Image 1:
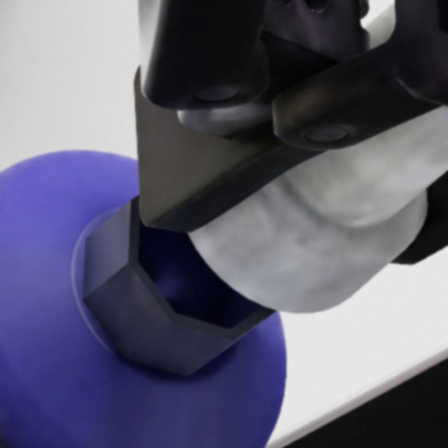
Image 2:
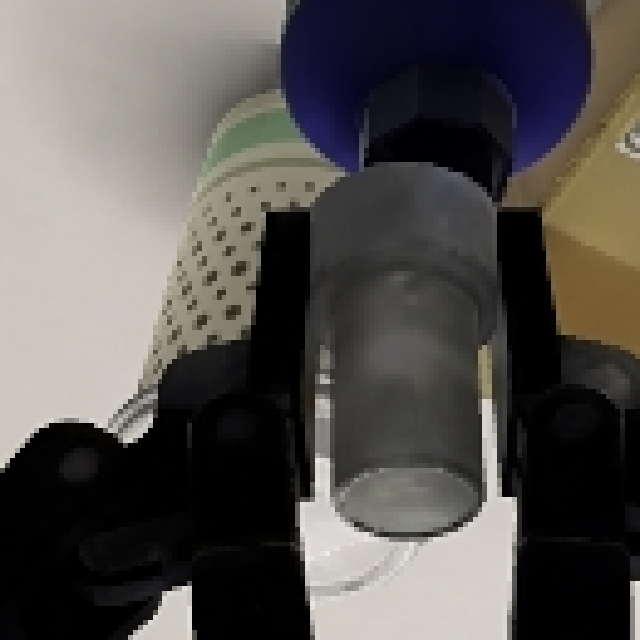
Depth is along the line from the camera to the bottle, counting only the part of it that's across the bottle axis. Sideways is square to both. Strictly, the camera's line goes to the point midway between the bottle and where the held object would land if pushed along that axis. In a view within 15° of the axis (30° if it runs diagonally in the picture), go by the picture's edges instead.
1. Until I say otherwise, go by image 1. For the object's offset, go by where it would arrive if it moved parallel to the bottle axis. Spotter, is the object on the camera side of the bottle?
No
